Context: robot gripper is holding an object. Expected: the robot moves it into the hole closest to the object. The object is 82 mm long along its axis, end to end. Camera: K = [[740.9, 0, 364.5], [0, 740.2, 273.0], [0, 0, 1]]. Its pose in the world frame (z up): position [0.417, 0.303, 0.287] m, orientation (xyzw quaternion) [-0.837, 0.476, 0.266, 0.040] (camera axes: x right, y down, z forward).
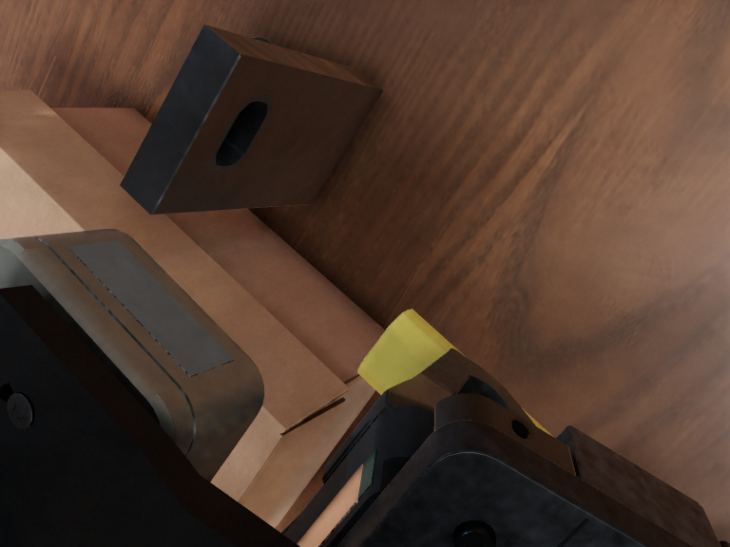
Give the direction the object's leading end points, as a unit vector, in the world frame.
[0.12, 0.99, -0.01]

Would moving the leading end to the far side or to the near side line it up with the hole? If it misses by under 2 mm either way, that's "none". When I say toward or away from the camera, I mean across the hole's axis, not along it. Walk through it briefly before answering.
Leading end at (384, 340), hole at (241, 134)
Gap along the axis ≈ 87.6 mm
Pushed straight in, it lands at (183, 157)
Its miss has a component of 28.3 px to the near side
Scale that way ≈ 1.6 px/mm
Offset = 28.3 / 1.6 = 17.7 mm
Final answer: Far side

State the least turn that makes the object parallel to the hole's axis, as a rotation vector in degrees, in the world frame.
[1, 0, 0]
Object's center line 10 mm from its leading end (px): (409, 364)
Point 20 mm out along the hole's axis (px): (282, 169)
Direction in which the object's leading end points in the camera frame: [-0.72, -0.64, 0.28]
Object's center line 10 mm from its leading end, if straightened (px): (410, 364)
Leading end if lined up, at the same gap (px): (433, 301)
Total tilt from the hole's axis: 1°
